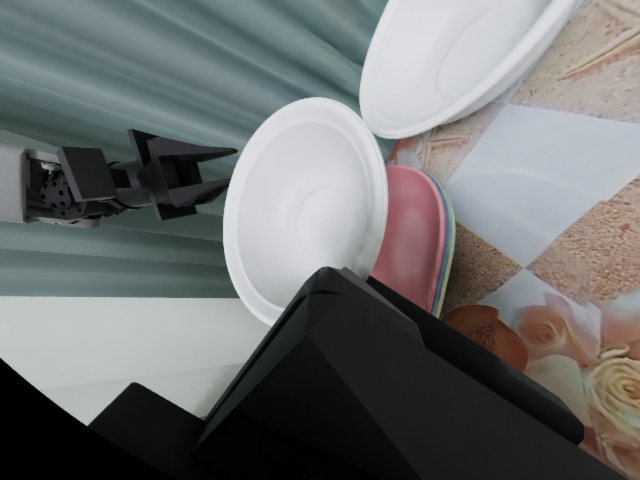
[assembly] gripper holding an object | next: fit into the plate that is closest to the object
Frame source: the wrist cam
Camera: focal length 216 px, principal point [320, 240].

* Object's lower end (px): [322, 223]
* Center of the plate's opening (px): [350, 258]
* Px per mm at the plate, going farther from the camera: 0.8
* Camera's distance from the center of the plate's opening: 17.8 cm
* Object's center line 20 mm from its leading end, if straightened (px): [298, 218]
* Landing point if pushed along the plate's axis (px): [351, 229]
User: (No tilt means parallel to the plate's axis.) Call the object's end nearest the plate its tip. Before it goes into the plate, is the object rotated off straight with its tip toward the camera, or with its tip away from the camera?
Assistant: It's rotated with its tip away from the camera.
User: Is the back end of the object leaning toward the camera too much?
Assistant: Yes
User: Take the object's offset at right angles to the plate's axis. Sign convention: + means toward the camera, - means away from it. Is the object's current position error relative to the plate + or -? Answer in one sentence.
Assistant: The error is -.
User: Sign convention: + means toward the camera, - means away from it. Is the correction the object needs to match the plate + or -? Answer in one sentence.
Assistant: The correction is +.
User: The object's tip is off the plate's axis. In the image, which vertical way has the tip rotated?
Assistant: Up
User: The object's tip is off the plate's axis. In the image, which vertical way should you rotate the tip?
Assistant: Down
